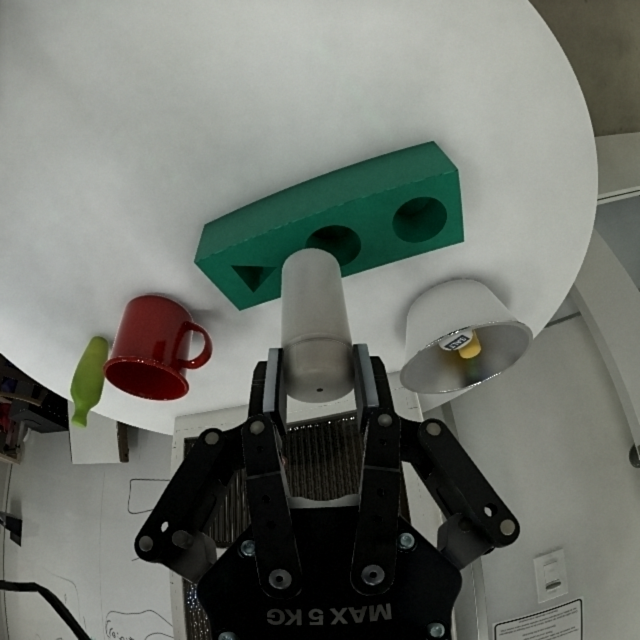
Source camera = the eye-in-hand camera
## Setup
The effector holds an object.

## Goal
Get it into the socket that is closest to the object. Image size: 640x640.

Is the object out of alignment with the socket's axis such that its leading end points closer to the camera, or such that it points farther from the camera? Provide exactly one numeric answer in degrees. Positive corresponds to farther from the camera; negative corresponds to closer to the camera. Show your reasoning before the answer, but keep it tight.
Leading end at [310, 269]
50 mm back along its center line: [315, 330]
If it were straight, that would be at [316, 333]
The difference has a component of 3.7 px closer to the camera
At about 1.04 px/mm, that's 3.7 / 1.04 = 3.6 mm
Its rear end leans asin(3.6 / 50) = 4° that way, so its leading end points farther from the camera
=> 4
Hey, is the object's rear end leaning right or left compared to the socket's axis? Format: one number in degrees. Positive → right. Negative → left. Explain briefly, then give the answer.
Leading end at [310, 269]
50 mm back along its center line: [315, 330]
If it were straight, that would be at [316, 333]
The difference has a component of 0.3 px left
At about 1.84 px/mm, that's 0.3 / 1.84 = 0.2 mm
Its rear end leans asin(0.2 / 50) = 0° that way
=> 0
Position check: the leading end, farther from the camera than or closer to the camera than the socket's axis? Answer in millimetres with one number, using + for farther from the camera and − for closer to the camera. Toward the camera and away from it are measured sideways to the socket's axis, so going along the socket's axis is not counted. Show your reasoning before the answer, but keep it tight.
Leading end at [310, 269], socket at [333, 247]
Gap along the axis ≈ 20.4 mm
Pushed straight in, it lands at [309, 248]
Its miss has a component of 1.9 px closer to the camera
Scale that way ≈ 1.08 px/mm
Offset = 1.9 / 1.08 = 1.8 mm
=> -1.8
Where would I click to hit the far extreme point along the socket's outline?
[334, 267]
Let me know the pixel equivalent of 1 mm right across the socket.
1.4
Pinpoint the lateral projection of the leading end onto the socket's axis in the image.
[336, 268]
